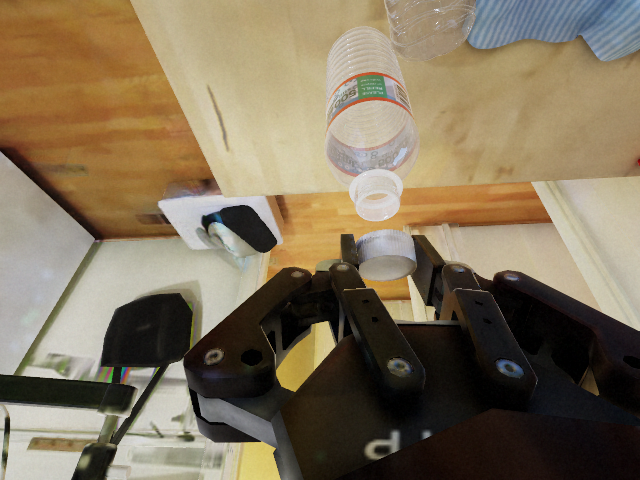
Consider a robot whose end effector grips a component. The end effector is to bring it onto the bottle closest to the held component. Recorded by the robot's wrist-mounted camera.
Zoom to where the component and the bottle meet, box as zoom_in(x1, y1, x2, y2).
zoom_in(280, 170, 410, 300)
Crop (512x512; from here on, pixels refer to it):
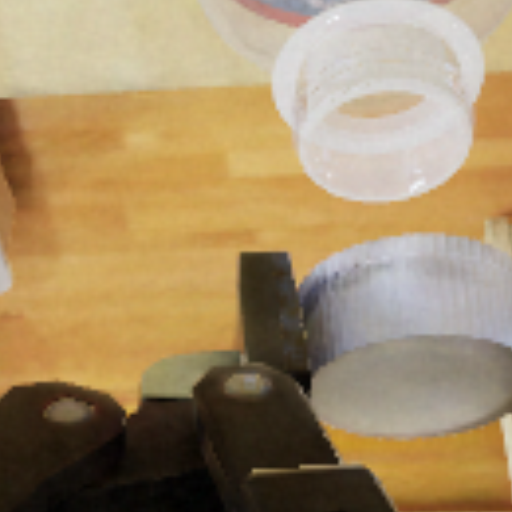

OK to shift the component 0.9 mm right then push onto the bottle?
No. That move goes the wrong way. Tilt the component's back end 5.5° closer to the camera, pivoting on its leading end. Shift the component 0.9 mm left. Then slide it straight on.

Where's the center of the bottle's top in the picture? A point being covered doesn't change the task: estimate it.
(384, 146)

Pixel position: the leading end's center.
(407, 295)

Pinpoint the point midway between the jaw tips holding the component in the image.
(396, 317)

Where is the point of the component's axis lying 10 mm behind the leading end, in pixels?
(415, 361)

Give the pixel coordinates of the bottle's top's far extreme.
(391, 202)

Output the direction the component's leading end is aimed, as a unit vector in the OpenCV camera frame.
[0.01, -0.84, 0.54]

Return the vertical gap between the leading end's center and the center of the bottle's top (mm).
26.9 mm

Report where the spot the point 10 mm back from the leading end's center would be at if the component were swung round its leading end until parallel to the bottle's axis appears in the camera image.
(414, 357)

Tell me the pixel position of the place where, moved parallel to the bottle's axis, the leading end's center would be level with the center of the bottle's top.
(391, 149)

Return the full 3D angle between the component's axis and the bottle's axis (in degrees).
5.5°
